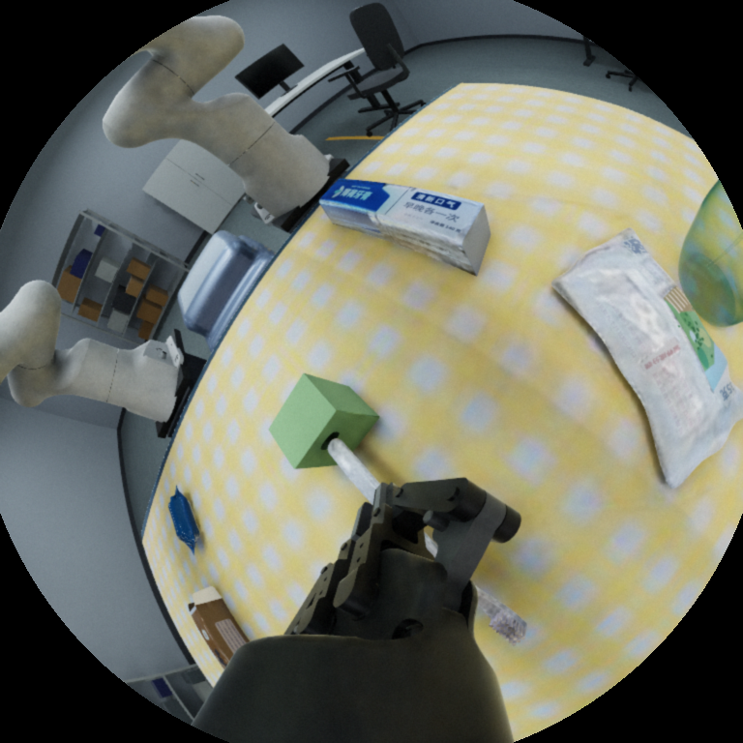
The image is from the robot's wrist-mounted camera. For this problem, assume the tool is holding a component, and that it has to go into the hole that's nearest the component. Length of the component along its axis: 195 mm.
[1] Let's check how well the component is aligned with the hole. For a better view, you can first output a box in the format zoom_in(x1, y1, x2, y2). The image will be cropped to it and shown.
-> zoom_in(310, 420, 410, 520)
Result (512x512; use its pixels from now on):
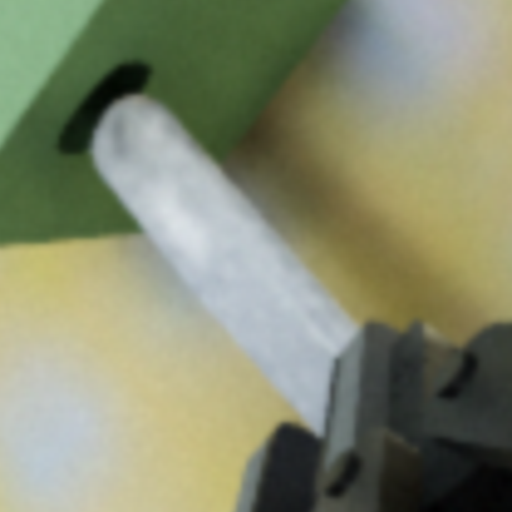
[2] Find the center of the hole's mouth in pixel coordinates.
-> [103, 108]
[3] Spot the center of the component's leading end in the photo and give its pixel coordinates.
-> [110, 111]
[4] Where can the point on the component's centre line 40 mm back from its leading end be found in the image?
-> [266, 307]
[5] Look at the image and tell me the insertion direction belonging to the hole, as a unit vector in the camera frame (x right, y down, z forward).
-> [-0.64, -0.56, 0.53]
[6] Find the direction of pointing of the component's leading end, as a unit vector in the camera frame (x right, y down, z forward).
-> [-0.60, -0.54, 0.59]
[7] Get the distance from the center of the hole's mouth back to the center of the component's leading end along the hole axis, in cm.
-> 0.10 cm
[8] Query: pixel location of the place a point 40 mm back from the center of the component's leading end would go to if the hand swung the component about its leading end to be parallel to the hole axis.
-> [275, 306]
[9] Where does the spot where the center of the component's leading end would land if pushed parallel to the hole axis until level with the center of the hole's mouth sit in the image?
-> [106, 106]
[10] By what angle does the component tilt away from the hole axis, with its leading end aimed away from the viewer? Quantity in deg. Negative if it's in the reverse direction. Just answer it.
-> 3.4
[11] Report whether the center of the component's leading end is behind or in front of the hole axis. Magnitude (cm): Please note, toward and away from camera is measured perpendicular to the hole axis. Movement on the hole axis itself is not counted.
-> 0.00 cm
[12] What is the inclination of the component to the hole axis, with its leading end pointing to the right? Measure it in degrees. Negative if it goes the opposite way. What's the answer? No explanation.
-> 1.5
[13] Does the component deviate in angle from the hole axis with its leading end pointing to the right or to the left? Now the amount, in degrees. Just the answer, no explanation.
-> Right, 1.5°
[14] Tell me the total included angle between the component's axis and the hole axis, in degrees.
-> 3.7°
